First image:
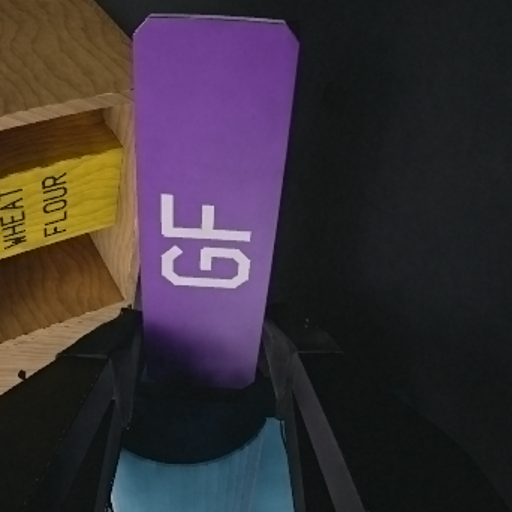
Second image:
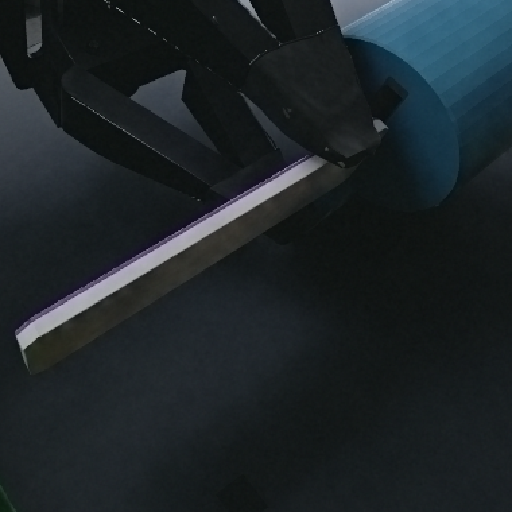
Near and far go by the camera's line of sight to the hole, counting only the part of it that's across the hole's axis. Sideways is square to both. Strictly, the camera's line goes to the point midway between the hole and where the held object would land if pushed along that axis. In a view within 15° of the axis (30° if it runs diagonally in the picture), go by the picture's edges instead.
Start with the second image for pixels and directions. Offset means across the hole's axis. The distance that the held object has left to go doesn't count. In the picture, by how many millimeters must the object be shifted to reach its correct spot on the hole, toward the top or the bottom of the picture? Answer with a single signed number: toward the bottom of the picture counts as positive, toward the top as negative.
-3.5 mm
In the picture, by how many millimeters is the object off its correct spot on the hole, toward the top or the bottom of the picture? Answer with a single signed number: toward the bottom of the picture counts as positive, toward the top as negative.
+3.5 mm
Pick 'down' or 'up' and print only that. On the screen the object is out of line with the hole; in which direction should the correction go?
up
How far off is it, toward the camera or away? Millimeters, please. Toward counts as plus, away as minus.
-3.8 mm
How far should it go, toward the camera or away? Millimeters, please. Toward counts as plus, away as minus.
+3.8 mm
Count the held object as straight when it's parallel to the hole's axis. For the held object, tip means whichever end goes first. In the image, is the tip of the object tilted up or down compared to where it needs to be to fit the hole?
down
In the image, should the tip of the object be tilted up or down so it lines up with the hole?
up
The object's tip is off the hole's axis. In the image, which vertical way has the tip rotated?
Down
